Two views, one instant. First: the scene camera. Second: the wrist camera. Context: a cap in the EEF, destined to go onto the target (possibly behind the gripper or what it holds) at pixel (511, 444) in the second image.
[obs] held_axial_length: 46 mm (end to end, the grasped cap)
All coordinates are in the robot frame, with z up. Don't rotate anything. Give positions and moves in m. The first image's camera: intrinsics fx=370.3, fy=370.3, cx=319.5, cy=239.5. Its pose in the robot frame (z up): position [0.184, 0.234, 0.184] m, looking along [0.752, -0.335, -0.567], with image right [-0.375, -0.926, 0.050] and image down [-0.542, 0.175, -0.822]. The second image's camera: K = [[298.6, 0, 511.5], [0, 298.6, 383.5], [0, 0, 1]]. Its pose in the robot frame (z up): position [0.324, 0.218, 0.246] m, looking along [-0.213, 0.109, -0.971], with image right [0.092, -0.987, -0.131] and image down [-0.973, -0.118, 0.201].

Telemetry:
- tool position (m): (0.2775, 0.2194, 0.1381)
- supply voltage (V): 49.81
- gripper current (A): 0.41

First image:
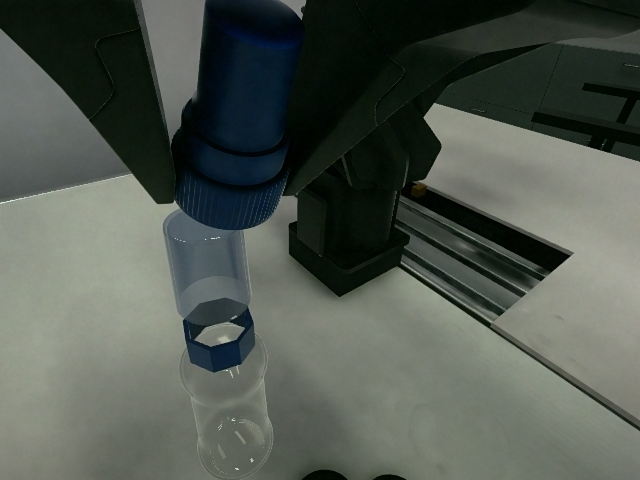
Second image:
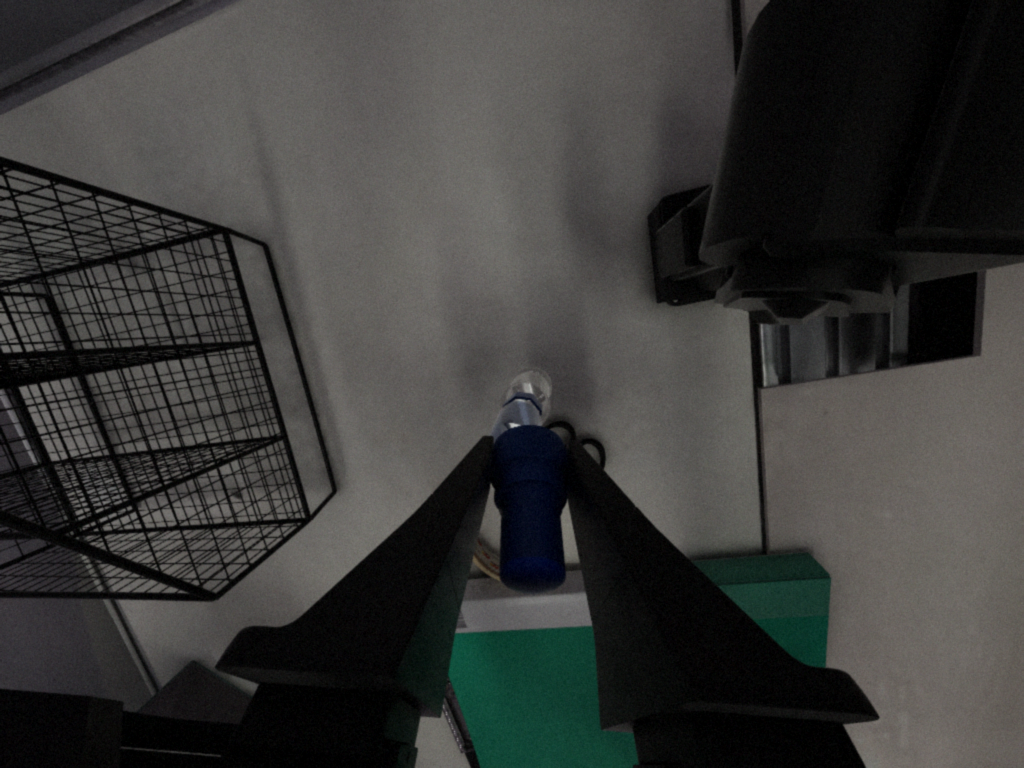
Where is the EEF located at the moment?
(0.2775, 0.2194, 0.1381)

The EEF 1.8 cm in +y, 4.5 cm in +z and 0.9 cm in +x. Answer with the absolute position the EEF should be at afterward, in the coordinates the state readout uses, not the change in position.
(0.2865, 0.2374, 0.1831)

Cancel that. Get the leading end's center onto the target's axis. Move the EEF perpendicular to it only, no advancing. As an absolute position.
(0.2760, 0.2269, 0.1381)
